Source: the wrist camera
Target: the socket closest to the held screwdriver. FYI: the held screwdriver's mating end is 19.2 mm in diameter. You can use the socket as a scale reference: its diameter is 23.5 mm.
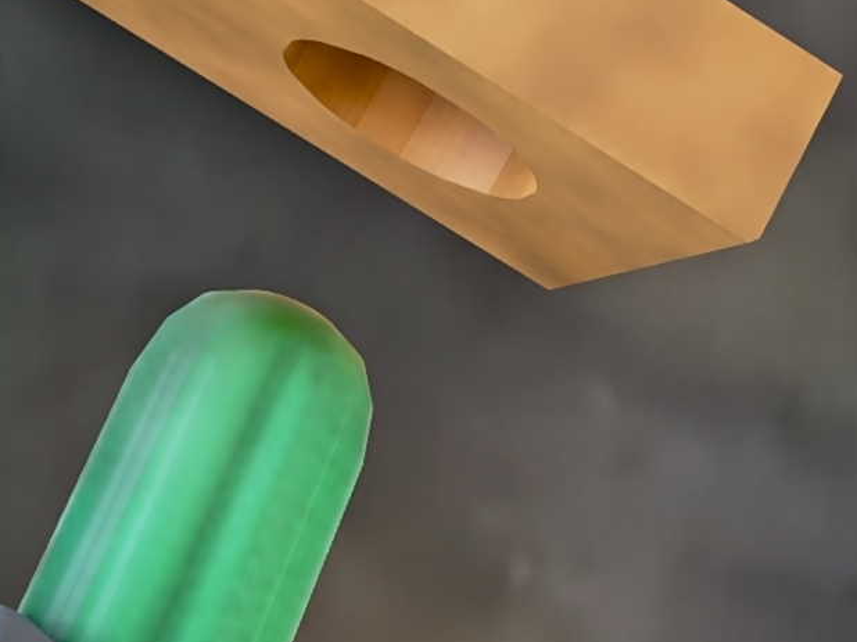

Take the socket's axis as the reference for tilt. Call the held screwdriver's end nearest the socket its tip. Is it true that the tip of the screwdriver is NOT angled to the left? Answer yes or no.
no
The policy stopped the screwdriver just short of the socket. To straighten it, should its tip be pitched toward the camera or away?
Its tip should be pitched toward the camera.
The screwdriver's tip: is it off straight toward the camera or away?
Away, by 11°.
